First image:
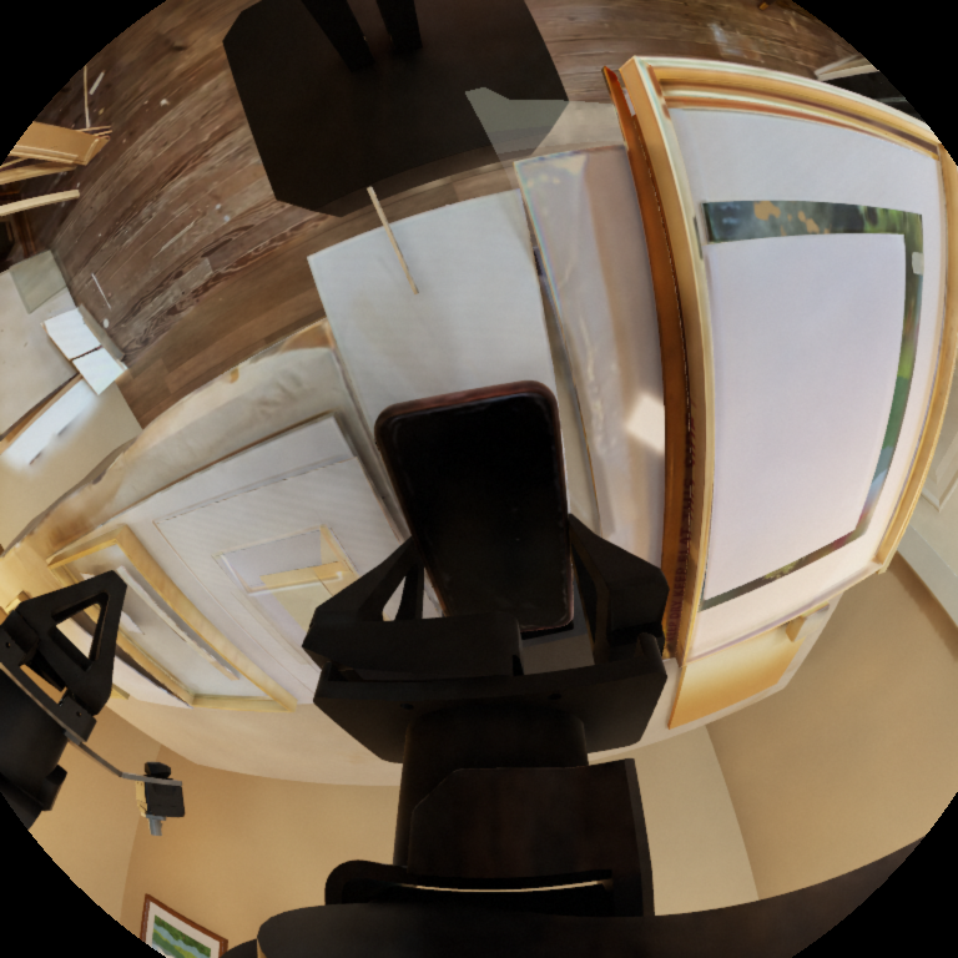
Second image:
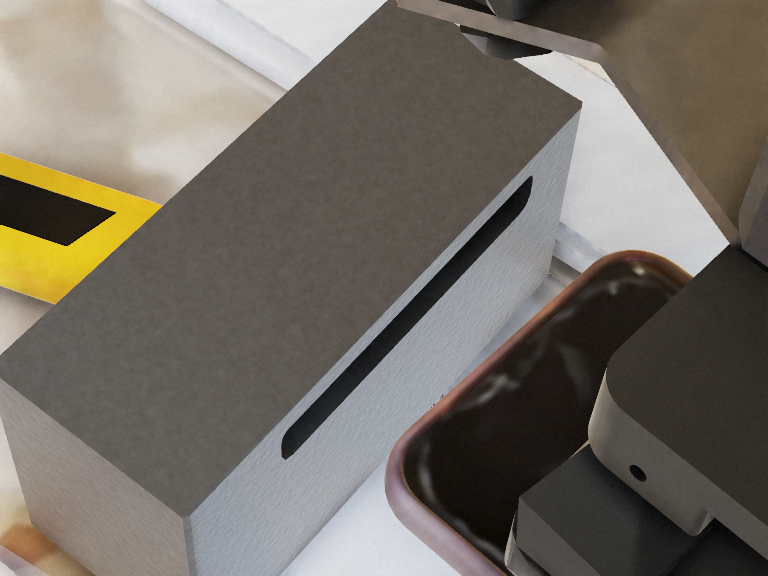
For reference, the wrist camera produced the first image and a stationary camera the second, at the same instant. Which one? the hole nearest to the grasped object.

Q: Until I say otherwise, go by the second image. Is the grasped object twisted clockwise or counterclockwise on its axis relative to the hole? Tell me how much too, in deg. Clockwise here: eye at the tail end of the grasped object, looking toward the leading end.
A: 3° clockwise
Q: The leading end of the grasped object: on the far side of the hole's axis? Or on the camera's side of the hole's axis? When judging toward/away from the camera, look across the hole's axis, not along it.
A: camera's side
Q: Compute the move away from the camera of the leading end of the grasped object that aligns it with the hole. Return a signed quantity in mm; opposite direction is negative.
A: 8.3
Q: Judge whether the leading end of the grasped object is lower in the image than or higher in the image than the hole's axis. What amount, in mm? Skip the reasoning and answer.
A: 2.9 mm higher
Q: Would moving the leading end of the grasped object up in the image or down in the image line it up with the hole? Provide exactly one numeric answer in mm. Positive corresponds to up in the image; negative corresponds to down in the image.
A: -2.9
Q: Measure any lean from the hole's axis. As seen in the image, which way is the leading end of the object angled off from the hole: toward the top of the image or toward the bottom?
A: top
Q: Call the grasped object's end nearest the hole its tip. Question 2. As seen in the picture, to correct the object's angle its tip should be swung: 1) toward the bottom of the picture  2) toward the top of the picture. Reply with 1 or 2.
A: 1
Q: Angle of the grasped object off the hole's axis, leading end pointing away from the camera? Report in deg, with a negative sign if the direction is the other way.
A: 2
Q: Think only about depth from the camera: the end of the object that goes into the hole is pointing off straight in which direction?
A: Away from the camera
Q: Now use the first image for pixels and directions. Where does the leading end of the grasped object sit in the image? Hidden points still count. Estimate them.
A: (513, 628)
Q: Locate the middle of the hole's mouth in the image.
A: (516, 634)
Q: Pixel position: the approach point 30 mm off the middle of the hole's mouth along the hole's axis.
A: (506, 608)
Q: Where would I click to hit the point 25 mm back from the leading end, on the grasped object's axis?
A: (507, 604)
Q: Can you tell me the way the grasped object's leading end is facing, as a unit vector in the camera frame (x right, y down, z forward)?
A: [0.20, 0.82, 0.54]
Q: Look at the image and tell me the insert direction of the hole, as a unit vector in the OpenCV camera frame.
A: [0.27, 0.80, 0.53]
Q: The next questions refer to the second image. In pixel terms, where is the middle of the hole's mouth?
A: (412, 313)
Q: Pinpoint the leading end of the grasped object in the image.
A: (498, 352)
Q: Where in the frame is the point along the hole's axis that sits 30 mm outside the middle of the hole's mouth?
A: (542, 401)
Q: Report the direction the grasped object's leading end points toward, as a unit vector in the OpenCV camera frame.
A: [-0.73, -0.59, 0.35]
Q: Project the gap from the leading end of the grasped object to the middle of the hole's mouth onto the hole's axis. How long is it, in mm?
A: 20.1 mm
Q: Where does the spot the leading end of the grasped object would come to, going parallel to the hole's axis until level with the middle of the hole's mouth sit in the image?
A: (410, 292)
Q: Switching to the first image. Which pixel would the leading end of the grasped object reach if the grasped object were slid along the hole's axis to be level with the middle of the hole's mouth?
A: (520, 644)
